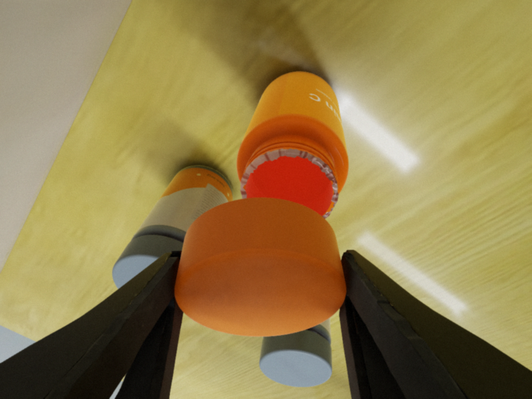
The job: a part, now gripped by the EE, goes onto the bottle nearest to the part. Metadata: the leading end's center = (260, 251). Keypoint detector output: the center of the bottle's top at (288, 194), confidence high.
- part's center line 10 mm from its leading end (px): (260, 277)
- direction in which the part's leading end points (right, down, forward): [-0.02, -0.69, 0.72]
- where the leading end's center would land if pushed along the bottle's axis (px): (271, 196)
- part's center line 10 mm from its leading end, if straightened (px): (256, 274)
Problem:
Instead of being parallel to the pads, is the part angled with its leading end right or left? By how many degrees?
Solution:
1° left
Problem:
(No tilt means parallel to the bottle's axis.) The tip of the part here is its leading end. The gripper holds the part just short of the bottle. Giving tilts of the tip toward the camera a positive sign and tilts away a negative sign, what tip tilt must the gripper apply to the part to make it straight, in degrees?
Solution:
-7°
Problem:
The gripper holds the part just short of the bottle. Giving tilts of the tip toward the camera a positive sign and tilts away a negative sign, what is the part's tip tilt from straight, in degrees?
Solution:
+7°
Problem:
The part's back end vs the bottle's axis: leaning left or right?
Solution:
right
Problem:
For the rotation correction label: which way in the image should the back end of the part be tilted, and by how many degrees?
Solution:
Left, 9°
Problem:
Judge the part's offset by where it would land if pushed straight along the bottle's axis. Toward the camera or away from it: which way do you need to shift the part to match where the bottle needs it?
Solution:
Toward
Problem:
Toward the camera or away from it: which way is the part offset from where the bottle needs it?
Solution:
Away
